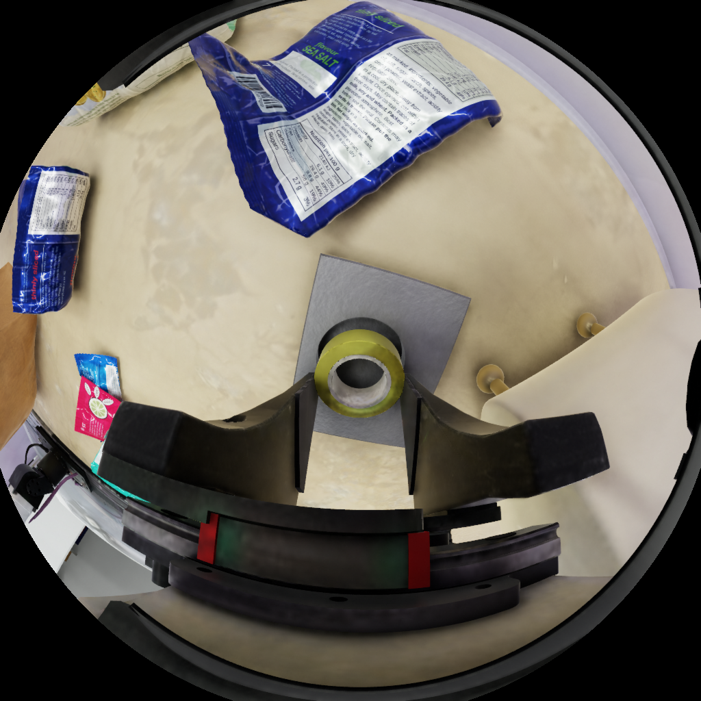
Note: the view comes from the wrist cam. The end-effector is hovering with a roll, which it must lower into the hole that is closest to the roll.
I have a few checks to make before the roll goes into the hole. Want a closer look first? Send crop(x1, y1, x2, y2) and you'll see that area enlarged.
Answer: crop(270, 250, 440, 420)
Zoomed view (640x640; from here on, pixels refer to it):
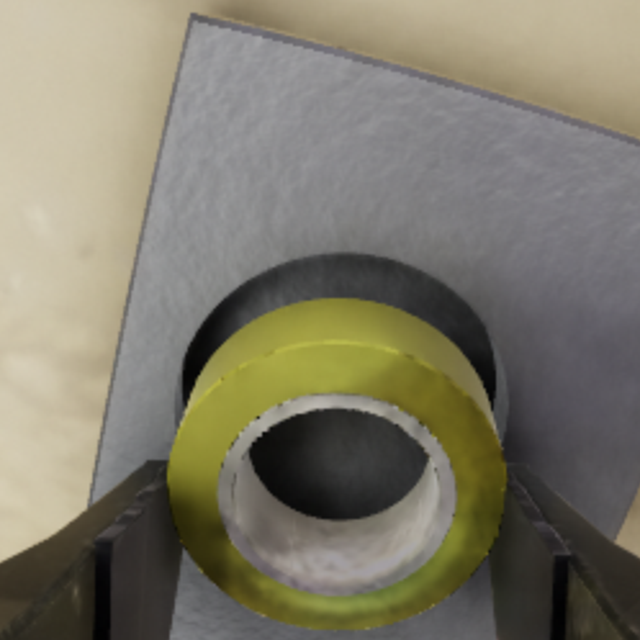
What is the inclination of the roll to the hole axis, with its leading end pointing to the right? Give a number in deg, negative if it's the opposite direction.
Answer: 3.3
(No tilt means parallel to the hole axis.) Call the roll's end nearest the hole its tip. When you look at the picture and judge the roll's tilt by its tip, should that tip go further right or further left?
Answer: The tip should go further left.
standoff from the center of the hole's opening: 2.7 mm
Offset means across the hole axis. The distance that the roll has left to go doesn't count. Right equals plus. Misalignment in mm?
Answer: -0.8 mm
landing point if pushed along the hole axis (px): (338, 436)
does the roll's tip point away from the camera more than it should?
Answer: no
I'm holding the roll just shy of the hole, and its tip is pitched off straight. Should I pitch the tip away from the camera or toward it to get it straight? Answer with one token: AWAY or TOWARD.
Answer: AWAY
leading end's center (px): (339, 443)
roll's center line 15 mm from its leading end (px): (336, 493)
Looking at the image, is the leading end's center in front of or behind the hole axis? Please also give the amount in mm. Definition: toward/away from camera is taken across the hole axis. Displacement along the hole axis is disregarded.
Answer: behind, 3.3 mm
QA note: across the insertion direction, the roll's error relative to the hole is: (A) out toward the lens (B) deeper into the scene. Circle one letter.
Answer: B
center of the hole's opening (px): (342, 416)
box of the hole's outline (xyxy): [174, 252, 507, 558]
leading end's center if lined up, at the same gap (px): (342, 423)
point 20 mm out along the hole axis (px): (347, 475)
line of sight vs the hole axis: 24.2°
